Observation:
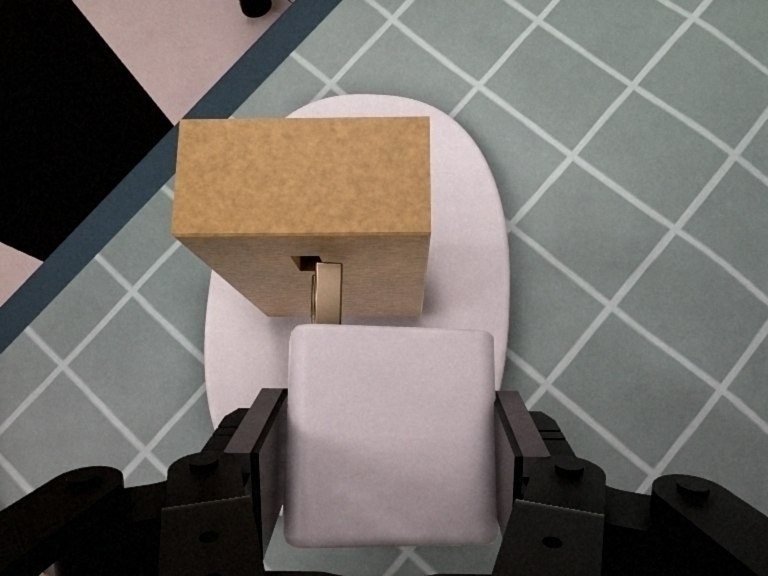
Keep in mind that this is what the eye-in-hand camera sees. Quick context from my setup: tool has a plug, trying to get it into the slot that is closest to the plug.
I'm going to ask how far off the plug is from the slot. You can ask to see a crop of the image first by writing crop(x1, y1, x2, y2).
crop(140, 160, 440, 460)
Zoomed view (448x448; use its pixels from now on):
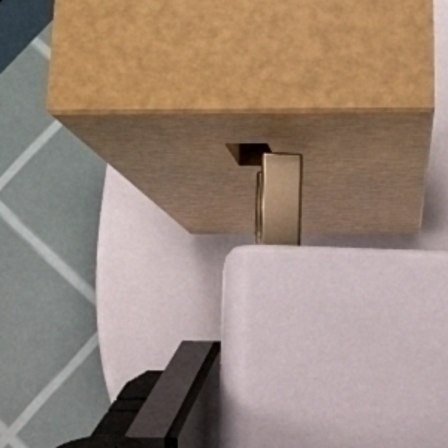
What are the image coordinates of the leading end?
[278, 163]
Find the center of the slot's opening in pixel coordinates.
[252, 155]
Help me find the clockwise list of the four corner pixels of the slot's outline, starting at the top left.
[224, 143], [267, 143], [278, 165], [238, 166]
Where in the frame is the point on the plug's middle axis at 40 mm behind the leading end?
[271, 419]
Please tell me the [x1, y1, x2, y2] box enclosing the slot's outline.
[224, 143, 278, 166]
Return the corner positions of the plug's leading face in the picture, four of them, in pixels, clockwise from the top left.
[262, 150], [303, 153], [294, 174], [256, 172]
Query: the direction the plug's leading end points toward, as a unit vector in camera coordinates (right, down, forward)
[0.01, -0.98, 0.22]
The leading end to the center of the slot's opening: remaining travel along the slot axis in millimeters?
3.5 mm
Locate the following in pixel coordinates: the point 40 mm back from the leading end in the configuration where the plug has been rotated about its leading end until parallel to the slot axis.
[272, 419]
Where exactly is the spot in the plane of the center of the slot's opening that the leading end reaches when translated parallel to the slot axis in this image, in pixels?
[279, 142]
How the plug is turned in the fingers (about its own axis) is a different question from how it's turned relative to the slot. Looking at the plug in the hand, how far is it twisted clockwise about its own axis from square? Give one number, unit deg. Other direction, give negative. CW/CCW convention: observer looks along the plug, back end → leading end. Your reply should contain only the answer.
11
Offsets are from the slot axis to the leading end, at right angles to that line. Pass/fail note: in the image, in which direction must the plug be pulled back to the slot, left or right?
Left
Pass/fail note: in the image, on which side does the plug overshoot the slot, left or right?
Right
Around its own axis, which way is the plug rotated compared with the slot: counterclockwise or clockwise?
clockwise
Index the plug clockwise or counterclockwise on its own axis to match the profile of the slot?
counterclockwise
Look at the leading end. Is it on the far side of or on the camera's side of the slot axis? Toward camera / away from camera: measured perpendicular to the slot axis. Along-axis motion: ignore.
camera's side
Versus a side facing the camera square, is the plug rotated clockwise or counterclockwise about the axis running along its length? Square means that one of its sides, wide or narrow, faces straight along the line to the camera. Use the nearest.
clockwise
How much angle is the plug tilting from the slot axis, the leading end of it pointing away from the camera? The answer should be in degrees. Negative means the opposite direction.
0
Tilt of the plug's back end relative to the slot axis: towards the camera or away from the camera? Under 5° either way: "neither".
neither
